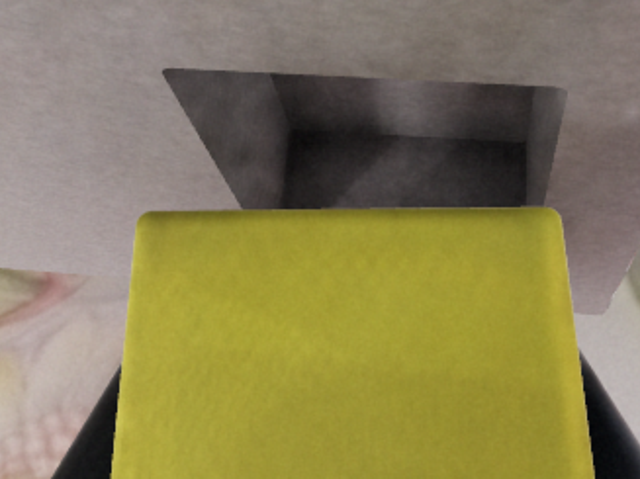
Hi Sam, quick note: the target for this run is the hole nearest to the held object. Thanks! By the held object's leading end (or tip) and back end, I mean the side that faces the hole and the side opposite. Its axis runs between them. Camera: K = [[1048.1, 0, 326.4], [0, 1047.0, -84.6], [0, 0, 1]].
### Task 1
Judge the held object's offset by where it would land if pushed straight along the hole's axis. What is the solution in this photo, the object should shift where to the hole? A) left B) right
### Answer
B
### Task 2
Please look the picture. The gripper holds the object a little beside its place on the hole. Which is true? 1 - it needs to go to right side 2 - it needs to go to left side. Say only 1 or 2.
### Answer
1
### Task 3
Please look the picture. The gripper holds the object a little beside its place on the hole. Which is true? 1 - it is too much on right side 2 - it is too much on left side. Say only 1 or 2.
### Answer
2
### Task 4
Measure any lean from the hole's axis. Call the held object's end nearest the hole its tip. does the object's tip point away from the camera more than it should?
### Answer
yes
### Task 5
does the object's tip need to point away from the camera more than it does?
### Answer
no
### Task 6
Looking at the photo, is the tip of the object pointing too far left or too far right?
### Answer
It's pointing too far left.
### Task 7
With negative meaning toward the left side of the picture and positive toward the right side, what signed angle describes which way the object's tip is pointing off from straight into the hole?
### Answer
-6°
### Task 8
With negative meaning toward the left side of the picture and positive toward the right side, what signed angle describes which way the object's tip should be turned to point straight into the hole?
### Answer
+6°
